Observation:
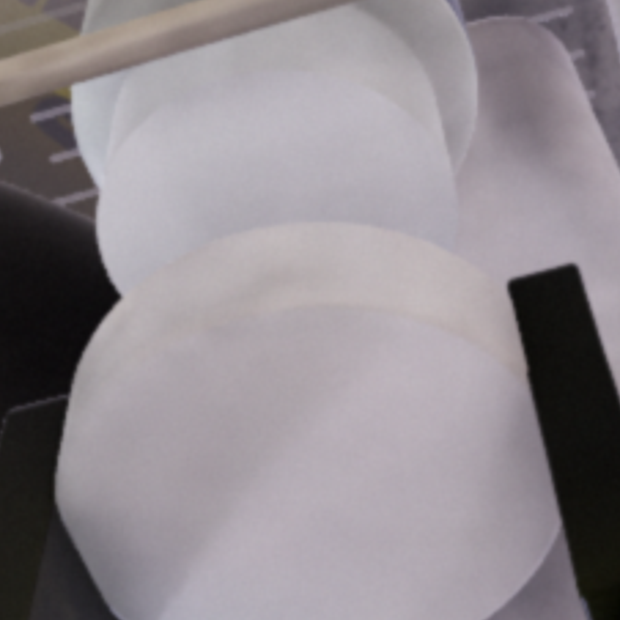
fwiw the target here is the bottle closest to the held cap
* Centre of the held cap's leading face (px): (313, 418)
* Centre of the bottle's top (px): (279, 228)
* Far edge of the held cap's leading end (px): (318, 588)
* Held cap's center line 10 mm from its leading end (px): (316, 497)
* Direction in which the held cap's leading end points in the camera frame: [-0.08, -0.43, 0.90]
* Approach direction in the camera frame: [-0.08, -0.44, 0.90]
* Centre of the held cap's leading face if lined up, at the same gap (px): (282, 384)
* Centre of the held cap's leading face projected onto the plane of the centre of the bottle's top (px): (305, 259)

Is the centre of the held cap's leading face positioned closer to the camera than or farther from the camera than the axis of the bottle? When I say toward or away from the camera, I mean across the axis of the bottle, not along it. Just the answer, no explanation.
Farther

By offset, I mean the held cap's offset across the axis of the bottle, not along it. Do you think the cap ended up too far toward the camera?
No

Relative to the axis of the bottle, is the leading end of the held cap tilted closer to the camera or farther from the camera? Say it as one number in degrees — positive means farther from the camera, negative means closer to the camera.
0

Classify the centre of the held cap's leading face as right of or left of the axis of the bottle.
Right

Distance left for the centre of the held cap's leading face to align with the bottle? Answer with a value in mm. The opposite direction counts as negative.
3
